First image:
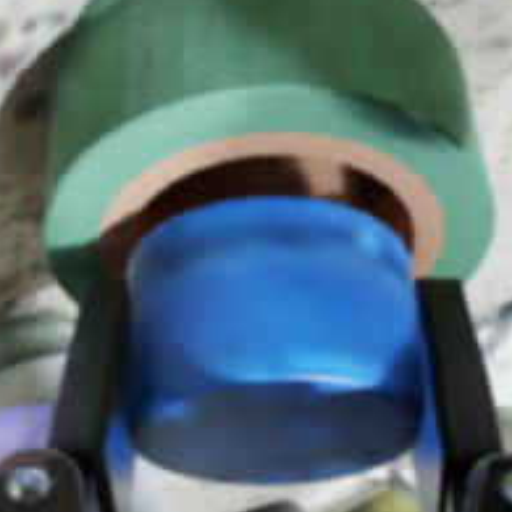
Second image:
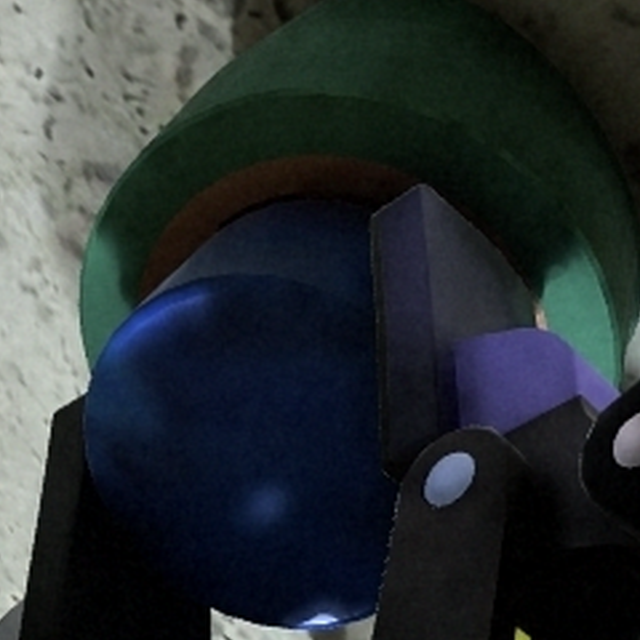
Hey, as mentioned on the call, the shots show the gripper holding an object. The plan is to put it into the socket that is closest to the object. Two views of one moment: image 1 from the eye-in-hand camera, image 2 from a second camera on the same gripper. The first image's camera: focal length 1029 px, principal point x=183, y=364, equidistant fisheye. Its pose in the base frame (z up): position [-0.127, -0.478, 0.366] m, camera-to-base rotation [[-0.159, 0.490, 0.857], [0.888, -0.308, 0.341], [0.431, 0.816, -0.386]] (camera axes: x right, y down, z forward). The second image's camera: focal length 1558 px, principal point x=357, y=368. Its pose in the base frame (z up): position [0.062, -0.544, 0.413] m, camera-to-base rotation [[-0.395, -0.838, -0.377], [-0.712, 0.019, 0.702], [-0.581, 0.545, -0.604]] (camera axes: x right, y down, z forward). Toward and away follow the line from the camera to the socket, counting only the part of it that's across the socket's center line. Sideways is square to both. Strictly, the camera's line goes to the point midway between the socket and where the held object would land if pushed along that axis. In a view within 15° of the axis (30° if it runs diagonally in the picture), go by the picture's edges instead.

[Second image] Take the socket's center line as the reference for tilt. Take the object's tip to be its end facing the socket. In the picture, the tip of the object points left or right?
right

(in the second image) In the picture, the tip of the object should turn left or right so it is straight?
left

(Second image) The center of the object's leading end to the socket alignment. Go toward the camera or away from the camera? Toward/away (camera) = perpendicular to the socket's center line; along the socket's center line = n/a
Away

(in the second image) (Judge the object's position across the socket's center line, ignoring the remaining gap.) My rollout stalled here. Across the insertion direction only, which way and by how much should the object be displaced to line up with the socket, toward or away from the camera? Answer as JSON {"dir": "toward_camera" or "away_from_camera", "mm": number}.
{"dir": "away_from_camera", "mm": 0.7}

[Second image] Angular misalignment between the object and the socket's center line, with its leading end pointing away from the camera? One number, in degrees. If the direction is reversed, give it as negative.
4

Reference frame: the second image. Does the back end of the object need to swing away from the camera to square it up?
Yes

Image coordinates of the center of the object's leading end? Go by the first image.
x=268, y=269

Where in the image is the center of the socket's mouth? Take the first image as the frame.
x=271, y=250

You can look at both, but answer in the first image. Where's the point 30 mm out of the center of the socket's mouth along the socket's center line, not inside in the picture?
x=282, y=434

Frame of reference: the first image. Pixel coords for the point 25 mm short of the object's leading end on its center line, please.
x=275, y=430

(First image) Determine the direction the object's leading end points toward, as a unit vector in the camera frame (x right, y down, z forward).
[0.00, -0.91, 0.41]

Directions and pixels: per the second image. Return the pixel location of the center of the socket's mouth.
x=339, y=355

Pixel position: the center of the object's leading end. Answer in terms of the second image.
x=335, y=363

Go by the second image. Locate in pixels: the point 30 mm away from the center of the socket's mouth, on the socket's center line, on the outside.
x=273, y=491

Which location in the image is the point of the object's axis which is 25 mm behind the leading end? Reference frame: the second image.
x=269, y=457

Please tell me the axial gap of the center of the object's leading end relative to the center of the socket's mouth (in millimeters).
3.1 mm

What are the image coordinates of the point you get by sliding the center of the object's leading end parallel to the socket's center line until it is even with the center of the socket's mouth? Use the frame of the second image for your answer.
x=341, y=350

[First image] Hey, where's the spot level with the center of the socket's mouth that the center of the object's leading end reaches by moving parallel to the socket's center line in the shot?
x=267, y=252
